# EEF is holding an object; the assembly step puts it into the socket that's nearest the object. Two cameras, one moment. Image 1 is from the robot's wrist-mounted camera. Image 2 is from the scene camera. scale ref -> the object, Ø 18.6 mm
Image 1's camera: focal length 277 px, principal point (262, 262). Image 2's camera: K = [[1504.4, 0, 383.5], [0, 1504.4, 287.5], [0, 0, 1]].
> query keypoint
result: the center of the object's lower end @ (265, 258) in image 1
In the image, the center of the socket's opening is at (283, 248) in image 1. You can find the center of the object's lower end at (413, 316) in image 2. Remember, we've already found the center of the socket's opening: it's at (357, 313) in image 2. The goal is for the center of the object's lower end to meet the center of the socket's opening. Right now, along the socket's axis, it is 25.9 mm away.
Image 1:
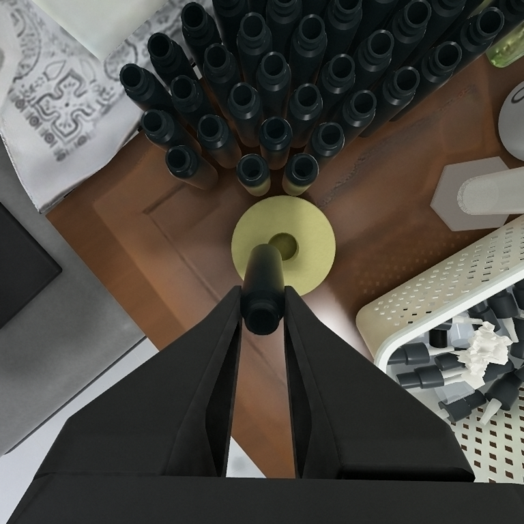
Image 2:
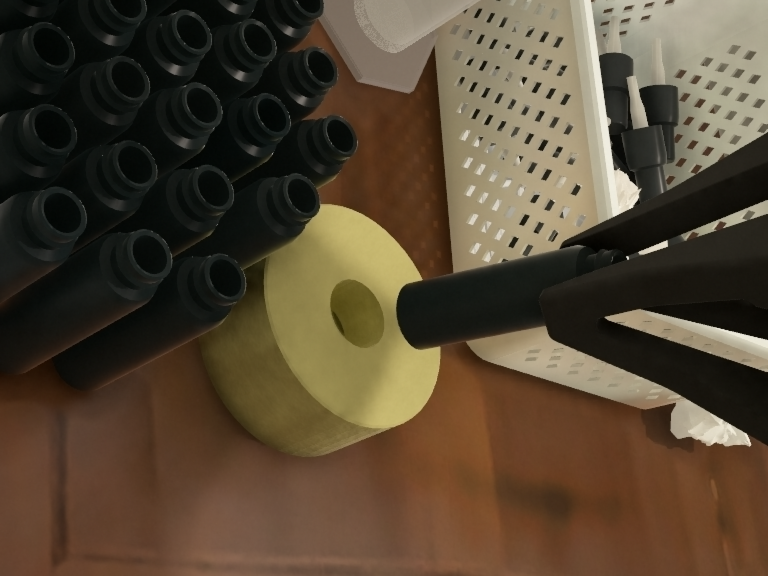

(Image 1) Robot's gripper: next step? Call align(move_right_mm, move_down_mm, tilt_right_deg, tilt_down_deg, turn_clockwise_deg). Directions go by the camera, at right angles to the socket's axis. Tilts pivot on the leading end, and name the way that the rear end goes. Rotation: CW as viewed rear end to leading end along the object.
align(11.0, -3.2, -1, -13, 0)
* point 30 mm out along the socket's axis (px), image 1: (284, 254)
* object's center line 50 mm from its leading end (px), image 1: (262, 302)
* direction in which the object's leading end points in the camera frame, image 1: [0.03, -0.36, 0.93]
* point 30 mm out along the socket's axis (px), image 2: (430, 278)
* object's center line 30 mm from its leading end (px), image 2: (507, 297)
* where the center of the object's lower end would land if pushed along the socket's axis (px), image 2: (351, 346)
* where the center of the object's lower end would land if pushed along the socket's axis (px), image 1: (266, 253)
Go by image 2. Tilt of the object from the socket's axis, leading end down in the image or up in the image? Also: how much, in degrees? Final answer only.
up, 11 deg
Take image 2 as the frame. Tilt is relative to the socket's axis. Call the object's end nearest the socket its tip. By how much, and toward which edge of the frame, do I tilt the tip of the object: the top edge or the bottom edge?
11° toward the bottom edge
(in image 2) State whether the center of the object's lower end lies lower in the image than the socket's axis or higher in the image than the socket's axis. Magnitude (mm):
lower, 7.7 mm
